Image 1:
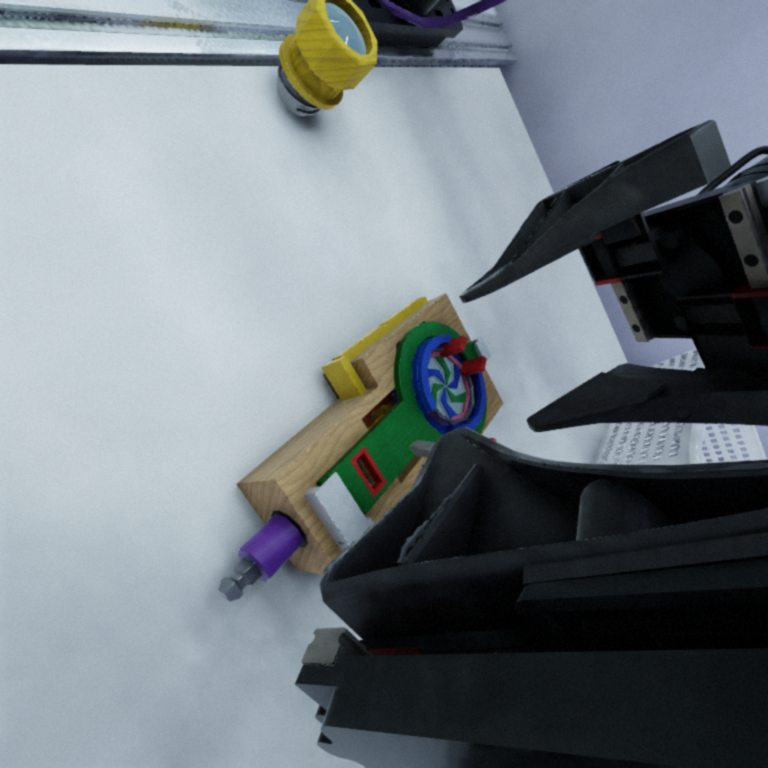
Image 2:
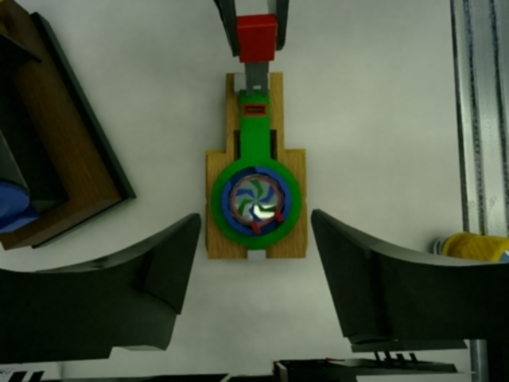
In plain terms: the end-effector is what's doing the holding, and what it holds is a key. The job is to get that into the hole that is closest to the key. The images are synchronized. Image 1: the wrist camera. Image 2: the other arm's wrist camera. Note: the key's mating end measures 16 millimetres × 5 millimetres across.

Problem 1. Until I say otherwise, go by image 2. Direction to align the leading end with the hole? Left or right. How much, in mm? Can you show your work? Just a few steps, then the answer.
Leading end at (257, 96), hole at (254, 109)
Gap along the axis ≈ 31.5 mm
Pushed straight in, it lands at (257, 114)
Its miss has a component of 2.3 px right
Scale that way ≈ 1.06 px/mm
Offset = 2.3 / 1.06 = 2.2 mm
So: left, 2.2 mm
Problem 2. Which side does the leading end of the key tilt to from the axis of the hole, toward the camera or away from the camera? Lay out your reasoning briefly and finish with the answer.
Leading end at (257, 96)
50 mm back along its center line: (256, 24)
If it were straight, that would be at (257, 46)
The difference has a component of 26.4 px away from the camera
At about 1.78 px/mm, that's 26.4 / 1.78 = 14.8 mm
Its back end leans asin(14.8 / 50) = 17° that way, so its leading end points toward the camera
So: toward
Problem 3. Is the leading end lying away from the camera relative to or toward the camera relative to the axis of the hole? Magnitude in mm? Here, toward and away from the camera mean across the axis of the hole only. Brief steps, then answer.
Image 2: leading end at (257, 96), hole at (254, 109)
Image 1: leading end at (418, 456), hole at (369, 471)
Let g be the gap along the axis, d the offset away from image 2's camera, and s the offset to the right in image 2
s ≈ 2.1 mm
In image 2 it looks 9.4 mm out along the axis: 0.43 g + 0.9 d - 0.01 s = 9.4
In image 1 it looks 22.6 mm out along the axis: 0.65 g - 0.63 d - 0.41 s = 22.6
Solving: g = 31.6 mm, d = -4.6 mm
So: toward, 4.6 mm
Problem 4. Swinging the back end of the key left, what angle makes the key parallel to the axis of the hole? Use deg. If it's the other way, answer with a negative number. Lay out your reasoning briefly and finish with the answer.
Leading end at (257, 96)
50 mm back along its center line: (256, 24)
If it were straight, that would be at (257, 46)
The difference has a component of 0.9 px left
At about 1.86 px/mm, that's 0.9 / 1.86 = 0.5 mm
Its back end leans asin(0.5 / 50) = 1° that way, so its leading end points right
So: -1
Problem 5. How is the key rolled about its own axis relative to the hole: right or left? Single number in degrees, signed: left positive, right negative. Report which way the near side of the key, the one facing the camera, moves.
-3
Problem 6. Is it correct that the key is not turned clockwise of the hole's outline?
Yes
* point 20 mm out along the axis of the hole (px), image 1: (397, 468)
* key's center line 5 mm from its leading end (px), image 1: (424, 457)
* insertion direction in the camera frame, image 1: [-0.68, 0.22, 0.71]
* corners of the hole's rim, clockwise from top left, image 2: (245, 106), (263, 106), (264, 113), (245, 113)
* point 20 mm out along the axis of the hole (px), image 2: (254, 98)
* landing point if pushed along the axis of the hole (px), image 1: (372, 462)
